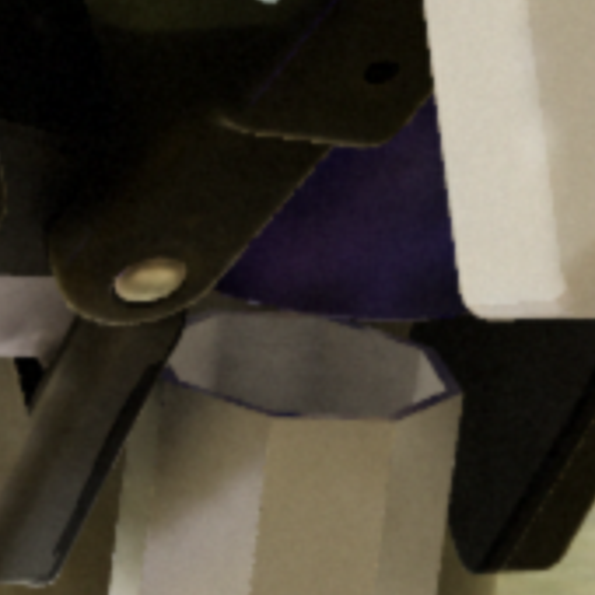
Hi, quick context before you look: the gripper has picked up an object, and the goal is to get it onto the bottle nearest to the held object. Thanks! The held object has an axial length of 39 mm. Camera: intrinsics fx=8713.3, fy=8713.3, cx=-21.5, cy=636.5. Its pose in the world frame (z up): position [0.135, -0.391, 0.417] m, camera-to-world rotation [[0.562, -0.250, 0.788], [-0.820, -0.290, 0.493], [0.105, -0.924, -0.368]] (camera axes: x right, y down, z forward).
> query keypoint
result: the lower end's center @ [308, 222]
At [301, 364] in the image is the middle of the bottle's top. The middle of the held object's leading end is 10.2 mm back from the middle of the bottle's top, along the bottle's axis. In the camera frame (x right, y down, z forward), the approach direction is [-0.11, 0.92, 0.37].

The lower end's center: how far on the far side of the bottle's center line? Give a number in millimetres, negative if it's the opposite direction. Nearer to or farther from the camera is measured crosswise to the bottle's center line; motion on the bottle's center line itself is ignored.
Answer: 1.9
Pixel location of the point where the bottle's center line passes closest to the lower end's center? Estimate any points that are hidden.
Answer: [318, 231]
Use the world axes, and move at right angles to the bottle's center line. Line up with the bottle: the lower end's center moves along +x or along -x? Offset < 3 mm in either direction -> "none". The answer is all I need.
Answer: none
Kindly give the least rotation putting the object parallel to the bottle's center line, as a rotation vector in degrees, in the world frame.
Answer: [-4, 2, 0]
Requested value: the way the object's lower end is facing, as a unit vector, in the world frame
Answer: [0.03, 0.07, -1.00]
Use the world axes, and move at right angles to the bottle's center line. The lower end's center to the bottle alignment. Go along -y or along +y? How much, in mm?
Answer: 1.6 mm -y
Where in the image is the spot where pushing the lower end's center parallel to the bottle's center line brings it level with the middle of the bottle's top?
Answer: [291, 354]
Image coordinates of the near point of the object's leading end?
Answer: [295, 315]
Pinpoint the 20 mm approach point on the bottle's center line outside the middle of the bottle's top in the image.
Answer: [334, 103]
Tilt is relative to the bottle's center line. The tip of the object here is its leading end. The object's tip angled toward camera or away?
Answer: away
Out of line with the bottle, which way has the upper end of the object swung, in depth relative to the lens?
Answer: Toward the lens
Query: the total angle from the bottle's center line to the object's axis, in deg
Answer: 5
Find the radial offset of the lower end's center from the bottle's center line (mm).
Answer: 2.0
